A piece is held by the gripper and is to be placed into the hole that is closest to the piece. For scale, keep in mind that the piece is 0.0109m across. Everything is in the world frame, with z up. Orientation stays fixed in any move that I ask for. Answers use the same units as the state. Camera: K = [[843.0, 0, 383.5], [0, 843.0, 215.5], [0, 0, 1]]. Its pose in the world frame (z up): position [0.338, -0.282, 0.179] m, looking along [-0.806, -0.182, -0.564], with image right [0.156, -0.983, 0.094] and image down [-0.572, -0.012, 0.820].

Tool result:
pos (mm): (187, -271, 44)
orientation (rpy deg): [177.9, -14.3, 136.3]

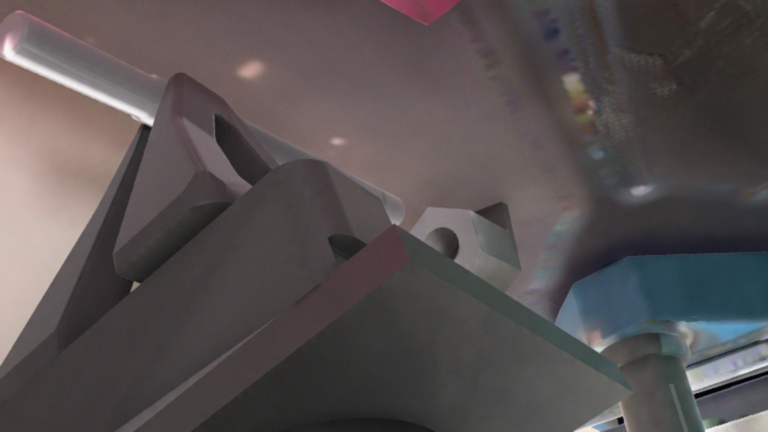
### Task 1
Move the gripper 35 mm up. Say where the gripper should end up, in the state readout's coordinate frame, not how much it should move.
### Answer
(187, -271, 79)

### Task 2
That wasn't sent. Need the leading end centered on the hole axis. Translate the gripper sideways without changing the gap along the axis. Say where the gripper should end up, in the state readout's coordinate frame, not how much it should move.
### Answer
(188, -274, 52)
